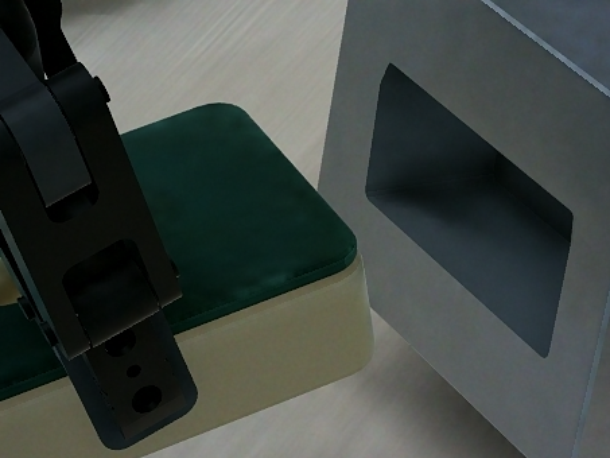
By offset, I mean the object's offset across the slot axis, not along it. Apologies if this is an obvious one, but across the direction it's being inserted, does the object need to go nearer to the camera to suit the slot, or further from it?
nearer
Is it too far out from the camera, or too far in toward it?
Too far out from the camera, 13 mm.
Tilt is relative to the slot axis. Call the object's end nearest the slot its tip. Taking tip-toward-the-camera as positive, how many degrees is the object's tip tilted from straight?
12 degrees
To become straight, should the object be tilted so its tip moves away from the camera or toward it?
It should be tilted so its tip moves away from the camera.
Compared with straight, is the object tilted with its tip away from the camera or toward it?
It's tilted with its tip toward the camera.
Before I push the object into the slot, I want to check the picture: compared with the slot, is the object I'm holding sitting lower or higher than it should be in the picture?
higher
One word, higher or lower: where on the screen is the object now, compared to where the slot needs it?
higher
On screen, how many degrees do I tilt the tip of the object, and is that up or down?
12°, down
